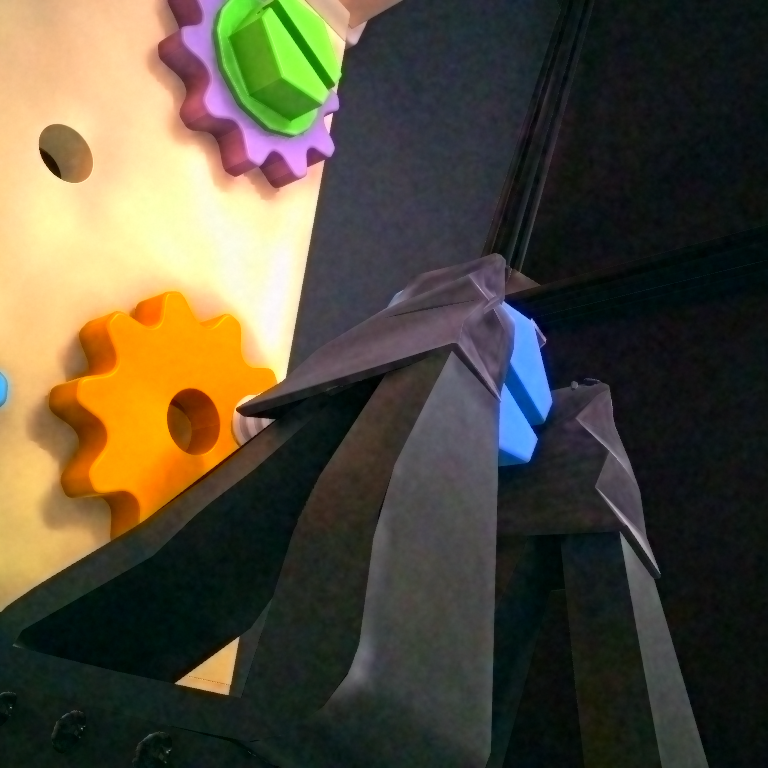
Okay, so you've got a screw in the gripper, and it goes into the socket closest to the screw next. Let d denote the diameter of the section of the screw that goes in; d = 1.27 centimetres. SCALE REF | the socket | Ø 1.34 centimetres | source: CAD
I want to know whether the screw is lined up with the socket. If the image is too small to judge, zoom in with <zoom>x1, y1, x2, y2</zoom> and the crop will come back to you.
<zoom>120, 360, 300, 540</zoom>
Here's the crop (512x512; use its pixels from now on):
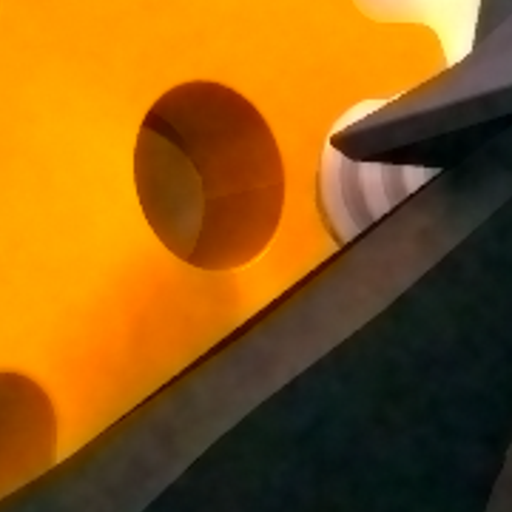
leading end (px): [366, 179]
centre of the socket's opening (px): [212, 175]
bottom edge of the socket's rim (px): [233, 269]
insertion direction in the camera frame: [-0.79, 0.18, 0.59]
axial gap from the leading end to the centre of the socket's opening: 1.2 cm
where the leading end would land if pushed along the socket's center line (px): [248, 204]
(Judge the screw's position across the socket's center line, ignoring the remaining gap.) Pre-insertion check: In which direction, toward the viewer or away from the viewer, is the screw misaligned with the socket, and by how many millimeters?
Away from the viewer, 3 mm
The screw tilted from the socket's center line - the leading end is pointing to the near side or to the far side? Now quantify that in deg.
far side, 1.7 degrees
